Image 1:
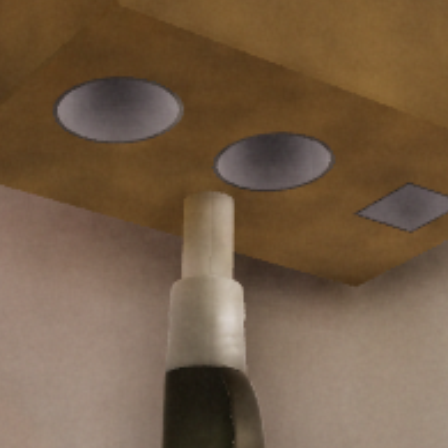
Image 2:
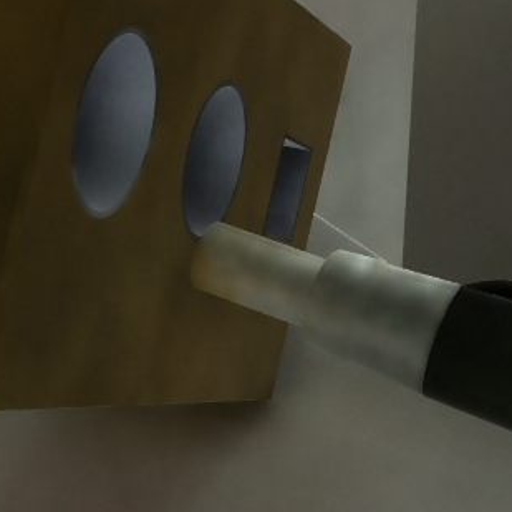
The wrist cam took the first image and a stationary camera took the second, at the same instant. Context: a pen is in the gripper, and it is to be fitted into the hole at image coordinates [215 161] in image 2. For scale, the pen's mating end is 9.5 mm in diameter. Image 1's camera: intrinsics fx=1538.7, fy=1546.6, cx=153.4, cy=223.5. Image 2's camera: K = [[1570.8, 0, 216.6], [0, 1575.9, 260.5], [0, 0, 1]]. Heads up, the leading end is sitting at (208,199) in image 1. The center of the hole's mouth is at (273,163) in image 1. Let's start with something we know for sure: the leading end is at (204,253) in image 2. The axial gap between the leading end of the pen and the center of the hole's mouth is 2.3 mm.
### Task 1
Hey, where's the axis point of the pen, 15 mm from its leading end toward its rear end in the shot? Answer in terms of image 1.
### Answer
(208,316)

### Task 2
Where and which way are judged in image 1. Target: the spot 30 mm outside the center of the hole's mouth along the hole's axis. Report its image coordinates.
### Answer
(291,398)

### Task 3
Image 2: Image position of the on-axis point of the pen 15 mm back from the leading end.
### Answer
(362,311)

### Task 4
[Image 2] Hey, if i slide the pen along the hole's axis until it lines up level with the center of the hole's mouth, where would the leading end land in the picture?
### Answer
(180,248)

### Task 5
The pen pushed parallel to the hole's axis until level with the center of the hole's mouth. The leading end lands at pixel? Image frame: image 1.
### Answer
(208,182)

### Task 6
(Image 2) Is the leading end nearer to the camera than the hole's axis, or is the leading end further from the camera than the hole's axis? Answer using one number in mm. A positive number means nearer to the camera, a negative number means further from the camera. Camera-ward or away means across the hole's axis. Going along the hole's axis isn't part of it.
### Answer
4

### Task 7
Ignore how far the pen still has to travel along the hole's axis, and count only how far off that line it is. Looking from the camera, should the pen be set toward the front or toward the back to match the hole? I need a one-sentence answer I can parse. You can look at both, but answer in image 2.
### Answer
It should be set toward the back.

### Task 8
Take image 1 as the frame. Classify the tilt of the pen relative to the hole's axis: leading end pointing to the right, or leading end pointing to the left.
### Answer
right

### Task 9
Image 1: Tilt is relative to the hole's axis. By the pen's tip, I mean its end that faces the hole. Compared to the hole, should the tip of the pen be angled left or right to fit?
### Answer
Left.

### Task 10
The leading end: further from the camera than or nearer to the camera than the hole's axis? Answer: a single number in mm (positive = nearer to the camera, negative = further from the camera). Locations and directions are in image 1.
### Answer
-4

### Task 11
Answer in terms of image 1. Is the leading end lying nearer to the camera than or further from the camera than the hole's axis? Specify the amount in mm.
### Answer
4 mm further
